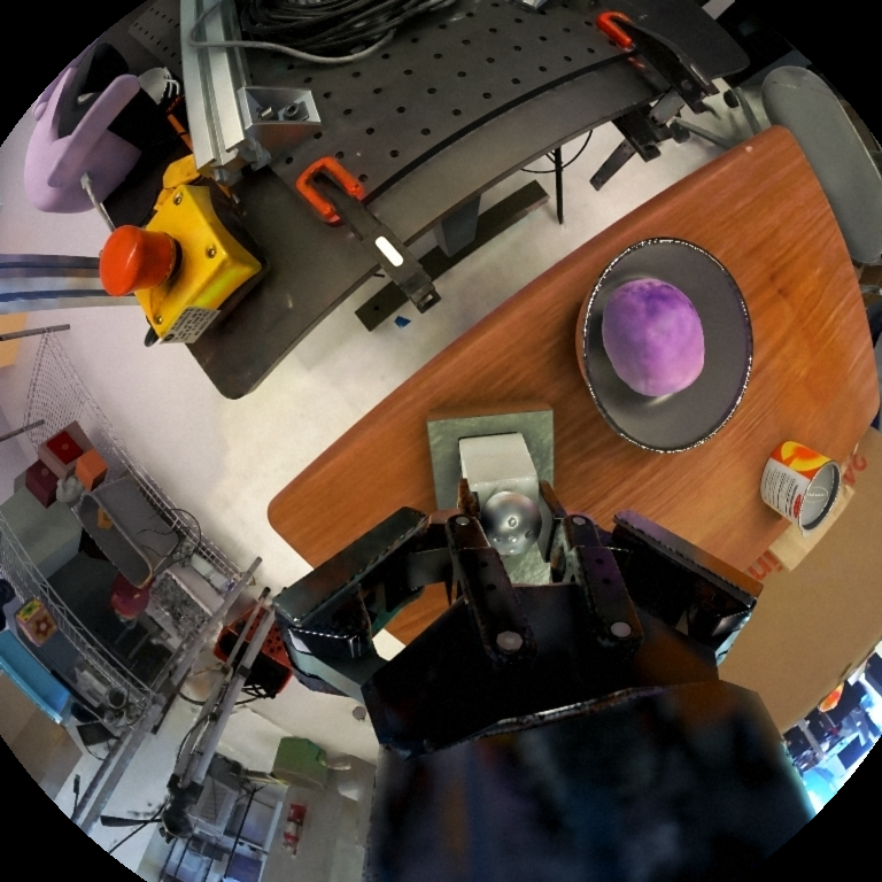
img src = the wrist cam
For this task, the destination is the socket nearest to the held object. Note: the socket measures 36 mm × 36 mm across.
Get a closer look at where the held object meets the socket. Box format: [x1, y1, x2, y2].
[370, 410, 560, 600]
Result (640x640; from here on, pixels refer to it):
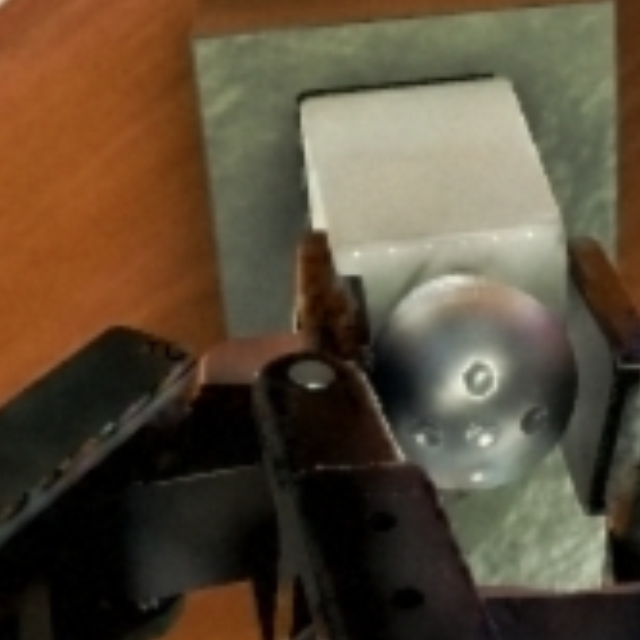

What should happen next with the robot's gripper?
It's lined up and straight, so slide it straight in.

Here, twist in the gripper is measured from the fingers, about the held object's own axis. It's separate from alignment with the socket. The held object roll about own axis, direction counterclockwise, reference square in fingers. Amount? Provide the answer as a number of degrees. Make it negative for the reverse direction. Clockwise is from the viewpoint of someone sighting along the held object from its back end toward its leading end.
8.3

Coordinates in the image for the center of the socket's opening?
(409, 183)

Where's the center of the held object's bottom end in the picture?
(412, 186)

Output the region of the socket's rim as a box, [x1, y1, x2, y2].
[293, 71, 516, 289]

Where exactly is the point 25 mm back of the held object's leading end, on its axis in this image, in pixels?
(429, 244)

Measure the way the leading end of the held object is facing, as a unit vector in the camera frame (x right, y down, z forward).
[0.03, -0.28, 0.96]

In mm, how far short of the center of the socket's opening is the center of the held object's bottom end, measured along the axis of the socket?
0.7 mm

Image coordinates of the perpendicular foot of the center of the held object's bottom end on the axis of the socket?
(409, 185)

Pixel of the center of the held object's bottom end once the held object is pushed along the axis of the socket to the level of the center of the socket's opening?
(412, 184)
